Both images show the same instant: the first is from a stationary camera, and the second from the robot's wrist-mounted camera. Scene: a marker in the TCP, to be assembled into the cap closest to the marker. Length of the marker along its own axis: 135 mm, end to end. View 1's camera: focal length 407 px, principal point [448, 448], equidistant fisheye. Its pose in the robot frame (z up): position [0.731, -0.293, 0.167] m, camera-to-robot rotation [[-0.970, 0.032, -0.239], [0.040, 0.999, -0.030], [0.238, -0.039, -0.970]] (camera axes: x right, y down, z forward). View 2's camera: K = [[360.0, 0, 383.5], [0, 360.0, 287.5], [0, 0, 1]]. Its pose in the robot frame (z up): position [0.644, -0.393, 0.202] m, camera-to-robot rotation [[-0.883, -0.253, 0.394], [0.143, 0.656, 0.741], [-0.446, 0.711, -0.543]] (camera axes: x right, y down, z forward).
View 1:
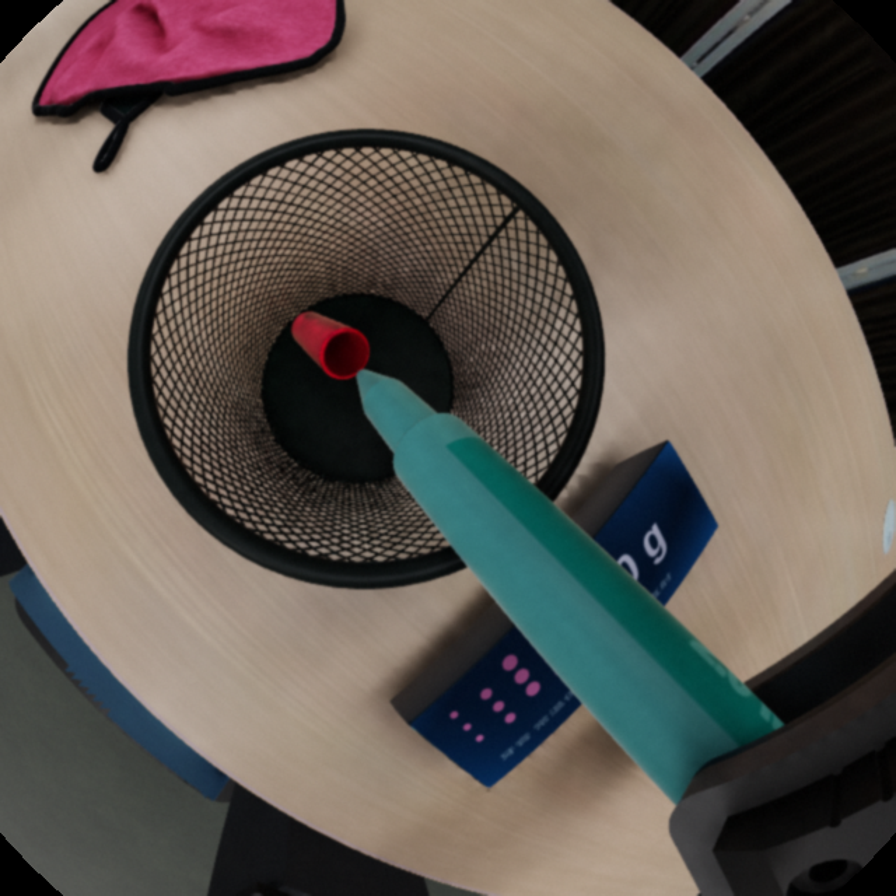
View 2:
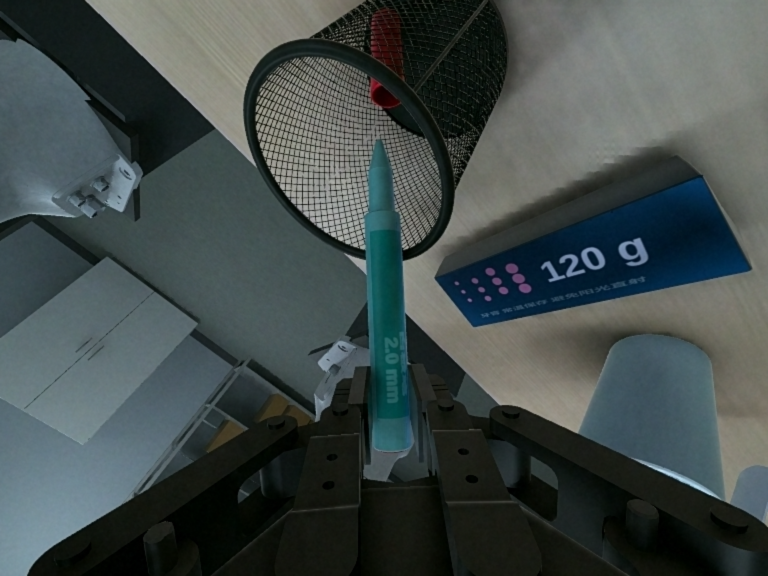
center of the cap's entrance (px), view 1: [345, 354]
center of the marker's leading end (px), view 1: [361, 374]
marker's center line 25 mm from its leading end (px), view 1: [406, 423]
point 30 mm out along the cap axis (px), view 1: [388, 384]
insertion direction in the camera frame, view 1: [-0.56, -0.43, 0.71]
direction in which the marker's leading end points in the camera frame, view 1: [-0.52, -0.53, 0.66]
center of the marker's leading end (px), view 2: [378, 141]
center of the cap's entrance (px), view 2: [387, 95]
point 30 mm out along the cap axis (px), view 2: [389, 152]
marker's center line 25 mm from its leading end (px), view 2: [381, 193]
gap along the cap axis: 23.7 mm
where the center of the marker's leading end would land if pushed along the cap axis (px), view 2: [377, 96]
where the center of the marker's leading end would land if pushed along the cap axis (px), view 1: [331, 352]
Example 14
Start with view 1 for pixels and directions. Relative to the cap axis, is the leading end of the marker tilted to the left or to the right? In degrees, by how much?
2° right
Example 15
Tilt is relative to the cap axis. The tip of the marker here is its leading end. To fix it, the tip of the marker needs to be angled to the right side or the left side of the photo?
It needs to be angled to the left side.
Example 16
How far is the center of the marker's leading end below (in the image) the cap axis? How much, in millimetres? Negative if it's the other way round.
-1.8
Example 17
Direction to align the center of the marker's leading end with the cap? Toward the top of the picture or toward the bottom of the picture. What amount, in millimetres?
1.8 mm down
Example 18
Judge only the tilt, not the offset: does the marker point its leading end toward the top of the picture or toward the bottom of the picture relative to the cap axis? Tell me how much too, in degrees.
6° up
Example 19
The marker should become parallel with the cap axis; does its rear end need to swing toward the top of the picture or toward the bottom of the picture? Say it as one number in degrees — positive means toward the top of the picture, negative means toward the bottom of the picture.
6
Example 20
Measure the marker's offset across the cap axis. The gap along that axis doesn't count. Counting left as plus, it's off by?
4.5 mm
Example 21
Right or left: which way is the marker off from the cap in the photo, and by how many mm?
Left, 4.5 mm
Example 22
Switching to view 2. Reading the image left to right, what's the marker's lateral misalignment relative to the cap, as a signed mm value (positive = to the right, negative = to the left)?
-4.8 mm
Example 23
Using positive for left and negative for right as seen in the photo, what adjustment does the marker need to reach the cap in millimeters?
-4.8 mm
